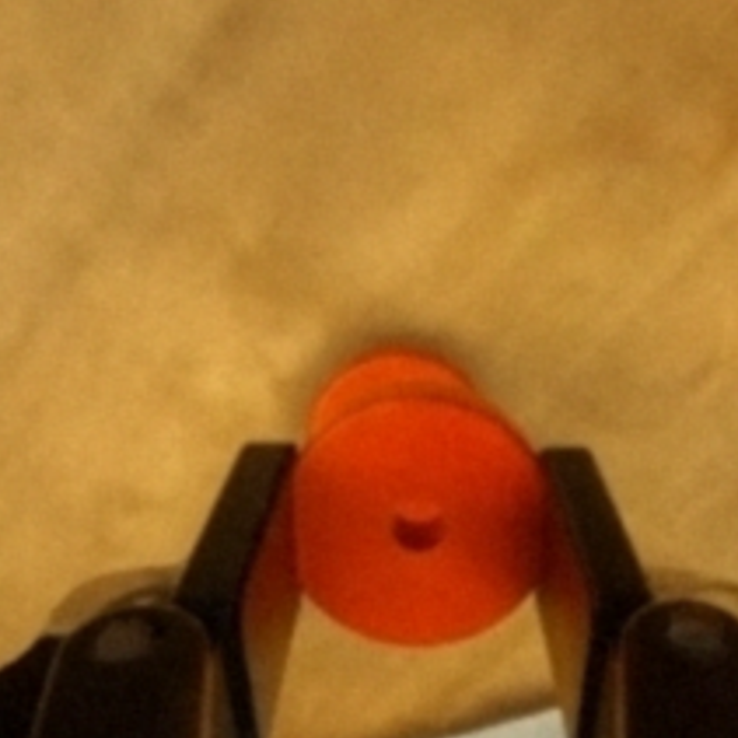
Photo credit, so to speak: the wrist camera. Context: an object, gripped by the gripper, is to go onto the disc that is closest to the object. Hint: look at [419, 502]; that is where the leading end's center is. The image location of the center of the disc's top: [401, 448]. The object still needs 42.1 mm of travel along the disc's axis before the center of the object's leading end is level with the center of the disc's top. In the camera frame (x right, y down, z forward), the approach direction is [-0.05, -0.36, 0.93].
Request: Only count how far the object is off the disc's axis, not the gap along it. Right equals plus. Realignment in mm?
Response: -4 mm

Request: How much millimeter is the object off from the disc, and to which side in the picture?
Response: 4 mm to the right

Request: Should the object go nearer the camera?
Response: No
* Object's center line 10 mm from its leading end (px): [419, 530]
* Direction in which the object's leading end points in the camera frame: [-0.06, -0.36, 0.93]
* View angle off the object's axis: 22 degrees
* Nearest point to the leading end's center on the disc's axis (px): [390, 536]
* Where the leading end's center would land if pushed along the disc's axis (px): [423, 421]
